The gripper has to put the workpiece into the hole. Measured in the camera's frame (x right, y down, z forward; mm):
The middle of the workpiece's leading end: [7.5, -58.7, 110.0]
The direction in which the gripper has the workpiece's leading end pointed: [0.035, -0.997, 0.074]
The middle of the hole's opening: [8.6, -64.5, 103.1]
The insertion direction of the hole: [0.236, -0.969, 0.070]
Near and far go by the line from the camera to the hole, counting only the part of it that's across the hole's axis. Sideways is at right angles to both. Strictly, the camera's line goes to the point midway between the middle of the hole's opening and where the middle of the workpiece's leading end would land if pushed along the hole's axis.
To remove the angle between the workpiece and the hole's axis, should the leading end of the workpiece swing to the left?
No
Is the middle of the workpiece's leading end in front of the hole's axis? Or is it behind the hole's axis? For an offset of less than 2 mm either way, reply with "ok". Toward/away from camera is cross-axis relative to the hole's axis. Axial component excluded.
Behind
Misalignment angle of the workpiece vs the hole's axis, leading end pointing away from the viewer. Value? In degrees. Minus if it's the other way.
+1
